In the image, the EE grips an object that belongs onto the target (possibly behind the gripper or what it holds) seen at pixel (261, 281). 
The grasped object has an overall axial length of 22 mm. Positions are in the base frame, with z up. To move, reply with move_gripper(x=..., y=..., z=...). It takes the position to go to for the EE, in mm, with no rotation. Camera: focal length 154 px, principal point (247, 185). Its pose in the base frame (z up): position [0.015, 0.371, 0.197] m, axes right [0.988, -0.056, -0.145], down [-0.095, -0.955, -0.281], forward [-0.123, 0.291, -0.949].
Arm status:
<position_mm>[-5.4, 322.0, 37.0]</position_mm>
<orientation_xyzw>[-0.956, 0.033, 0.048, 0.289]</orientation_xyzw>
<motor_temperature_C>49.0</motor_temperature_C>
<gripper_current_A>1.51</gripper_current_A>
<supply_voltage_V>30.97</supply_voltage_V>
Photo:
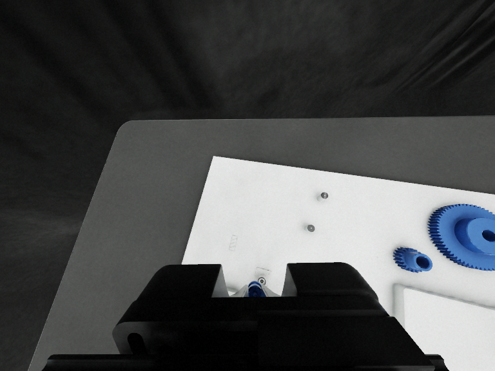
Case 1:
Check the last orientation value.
[-0.956, 0.033, 0.048, 0.289]
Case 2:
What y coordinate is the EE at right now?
322.0
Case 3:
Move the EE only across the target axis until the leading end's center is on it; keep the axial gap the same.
move_gripper(x=0.6, y=324.1, z=37.0)
